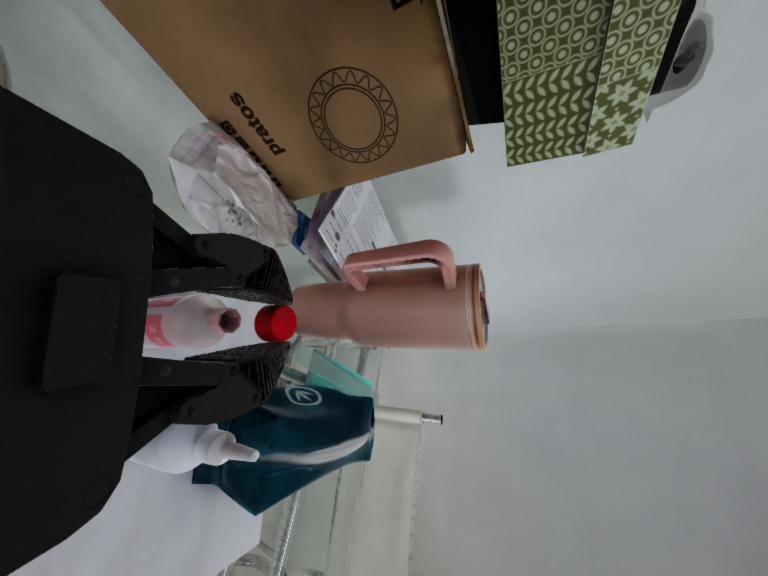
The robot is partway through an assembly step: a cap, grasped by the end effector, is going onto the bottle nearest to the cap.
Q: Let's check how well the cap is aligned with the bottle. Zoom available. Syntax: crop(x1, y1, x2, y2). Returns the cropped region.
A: crop(190, 260, 290, 360)
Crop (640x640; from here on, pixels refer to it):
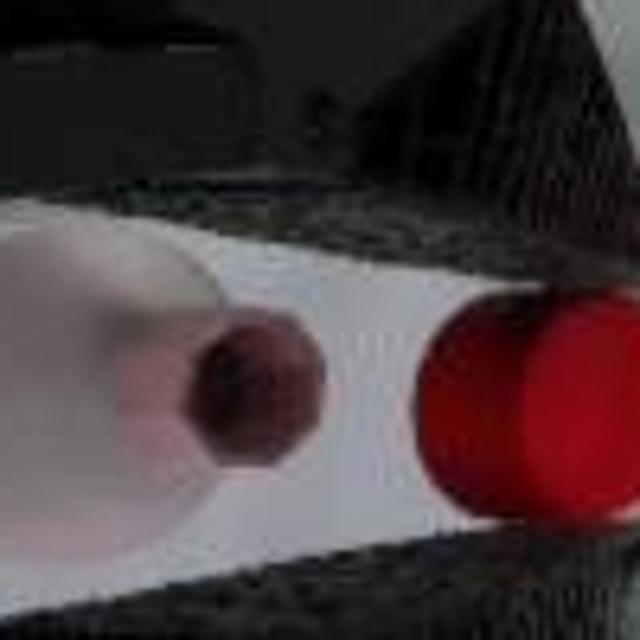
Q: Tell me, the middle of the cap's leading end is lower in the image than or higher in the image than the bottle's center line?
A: lower
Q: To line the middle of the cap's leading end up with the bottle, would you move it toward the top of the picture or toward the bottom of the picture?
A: up
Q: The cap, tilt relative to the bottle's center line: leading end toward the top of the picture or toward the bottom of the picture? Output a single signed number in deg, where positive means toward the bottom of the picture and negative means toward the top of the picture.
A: 0
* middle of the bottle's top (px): [256, 386]
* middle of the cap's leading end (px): [498, 405]
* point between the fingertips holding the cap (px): [609, 403]
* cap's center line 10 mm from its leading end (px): [571, 404]
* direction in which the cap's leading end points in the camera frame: [-0.91, 0.06, 0.41]
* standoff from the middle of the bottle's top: 37 mm
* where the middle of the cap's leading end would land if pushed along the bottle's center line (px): [256, 411]
